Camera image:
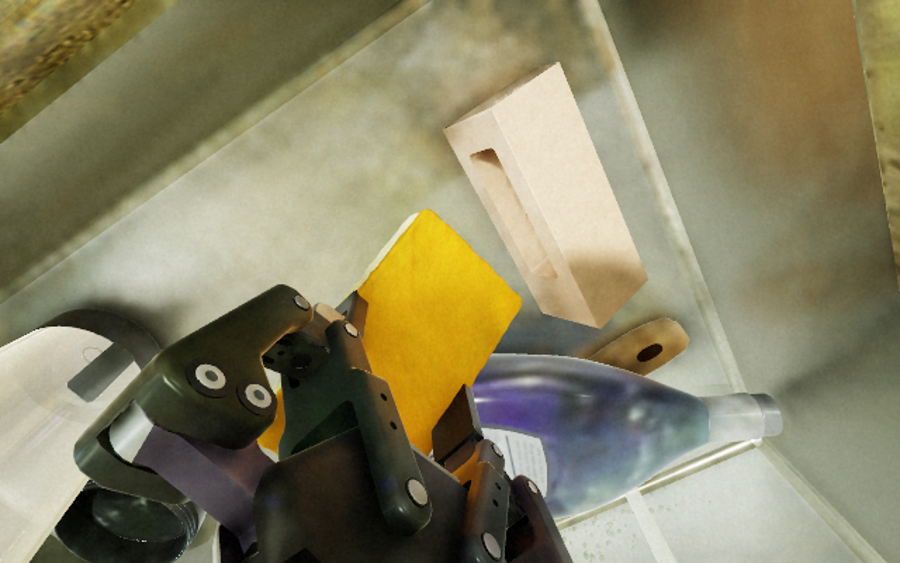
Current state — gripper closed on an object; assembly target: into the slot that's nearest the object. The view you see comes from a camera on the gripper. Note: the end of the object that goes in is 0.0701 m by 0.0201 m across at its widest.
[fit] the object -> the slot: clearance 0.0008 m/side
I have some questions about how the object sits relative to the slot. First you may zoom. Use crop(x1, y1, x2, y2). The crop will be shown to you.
crop(230, 40, 600, 410)
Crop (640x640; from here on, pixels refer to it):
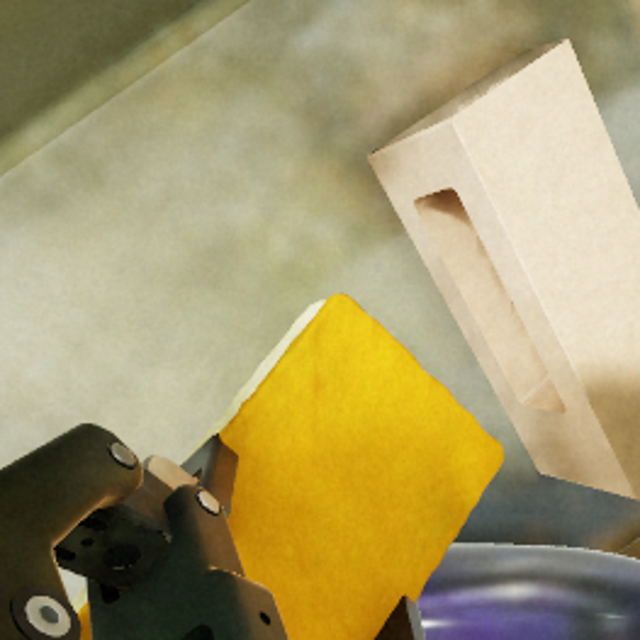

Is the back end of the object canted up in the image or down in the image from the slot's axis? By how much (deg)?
down, 14°

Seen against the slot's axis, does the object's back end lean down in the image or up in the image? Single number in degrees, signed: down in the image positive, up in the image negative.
14

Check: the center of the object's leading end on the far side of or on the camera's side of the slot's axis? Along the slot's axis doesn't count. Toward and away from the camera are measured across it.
far side

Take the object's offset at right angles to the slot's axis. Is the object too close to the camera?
No.

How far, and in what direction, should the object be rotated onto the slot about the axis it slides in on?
5 degrees clockwise

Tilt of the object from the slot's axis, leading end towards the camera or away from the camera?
away

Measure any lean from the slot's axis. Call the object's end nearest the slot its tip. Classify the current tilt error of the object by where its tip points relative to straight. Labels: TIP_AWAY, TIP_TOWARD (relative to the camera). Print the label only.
TIP_AWAY

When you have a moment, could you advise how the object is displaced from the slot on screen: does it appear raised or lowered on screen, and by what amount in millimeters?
Lowered, 1 mm

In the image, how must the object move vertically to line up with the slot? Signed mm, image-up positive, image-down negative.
+1 mm
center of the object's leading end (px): [416, 374]
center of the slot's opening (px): [491, 308]
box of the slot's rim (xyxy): [410, 186, 569, 413]
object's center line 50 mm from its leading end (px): [314, 518]
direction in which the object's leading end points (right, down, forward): [0.55, -0.77, 0.33]
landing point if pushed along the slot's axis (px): [479, 323]
